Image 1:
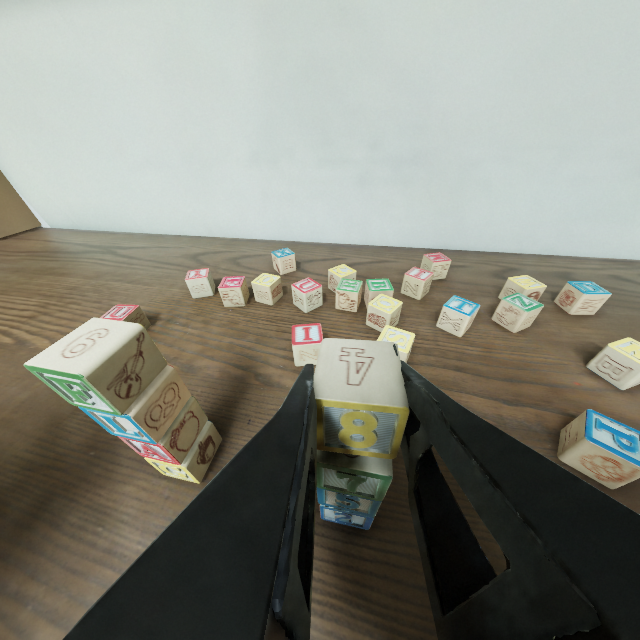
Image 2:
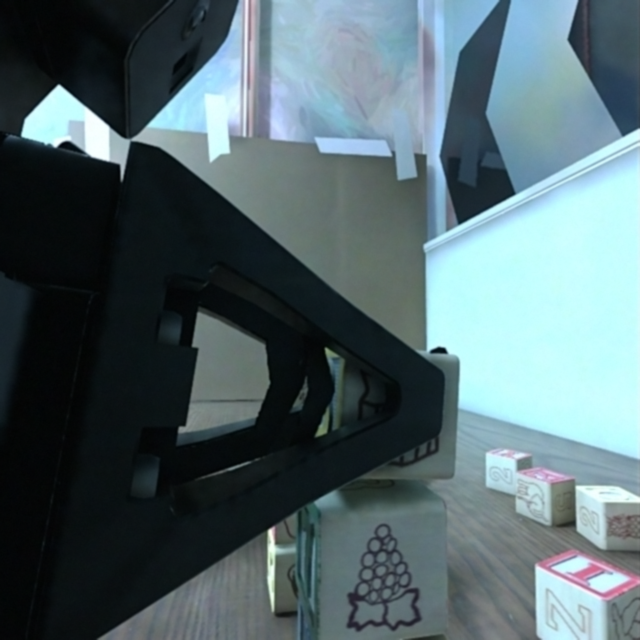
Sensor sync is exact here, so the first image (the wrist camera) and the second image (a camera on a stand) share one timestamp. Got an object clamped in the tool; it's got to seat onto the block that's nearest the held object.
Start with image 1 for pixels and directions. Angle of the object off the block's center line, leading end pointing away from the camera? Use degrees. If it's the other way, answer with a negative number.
-5

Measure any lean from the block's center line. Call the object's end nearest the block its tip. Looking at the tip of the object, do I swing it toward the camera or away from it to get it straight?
Away

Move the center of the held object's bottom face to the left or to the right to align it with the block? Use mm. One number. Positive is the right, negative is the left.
+0.8

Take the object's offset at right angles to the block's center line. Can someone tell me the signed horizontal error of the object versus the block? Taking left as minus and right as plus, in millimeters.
-0.8 mm
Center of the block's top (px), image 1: [355, 429]
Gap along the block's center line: 4.3 mm

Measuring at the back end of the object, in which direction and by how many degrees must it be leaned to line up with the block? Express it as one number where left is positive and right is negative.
-2°

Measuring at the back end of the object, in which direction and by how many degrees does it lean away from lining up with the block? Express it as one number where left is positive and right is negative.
+2°
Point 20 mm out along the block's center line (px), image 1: [358, 402]
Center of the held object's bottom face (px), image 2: [372, 465]
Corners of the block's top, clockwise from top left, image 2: [296, 470], [397, 464], [447, 499], [317, 509]

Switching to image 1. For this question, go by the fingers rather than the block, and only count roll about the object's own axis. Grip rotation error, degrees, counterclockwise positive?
-8°

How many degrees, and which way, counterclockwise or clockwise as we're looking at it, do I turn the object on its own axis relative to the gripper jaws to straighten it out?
8 degrees counterclockwise
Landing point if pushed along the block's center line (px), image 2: [371, 481]
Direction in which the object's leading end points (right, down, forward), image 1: [0.04, 0.83, 0.56]
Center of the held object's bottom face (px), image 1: [354, 418]
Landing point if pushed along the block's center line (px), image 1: [354, 423]

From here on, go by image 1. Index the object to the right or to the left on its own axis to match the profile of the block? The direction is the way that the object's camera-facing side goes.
Left
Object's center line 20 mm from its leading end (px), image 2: [377, 387]
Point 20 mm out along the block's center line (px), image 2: [364, 404]

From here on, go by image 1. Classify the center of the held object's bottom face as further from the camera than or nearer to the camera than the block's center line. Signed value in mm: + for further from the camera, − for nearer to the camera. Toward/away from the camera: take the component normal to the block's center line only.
+2.3

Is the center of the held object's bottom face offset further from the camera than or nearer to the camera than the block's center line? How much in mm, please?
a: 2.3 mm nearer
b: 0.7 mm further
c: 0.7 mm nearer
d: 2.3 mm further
d
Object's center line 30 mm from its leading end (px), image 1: [358, 366]
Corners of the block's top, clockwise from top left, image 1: [327, 392], [390, 402], [392, 477], [313, 461]
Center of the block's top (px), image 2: [364, 483]

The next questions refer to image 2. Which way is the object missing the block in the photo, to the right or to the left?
It's missing it to the right.

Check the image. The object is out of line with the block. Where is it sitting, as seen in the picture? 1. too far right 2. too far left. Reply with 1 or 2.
1
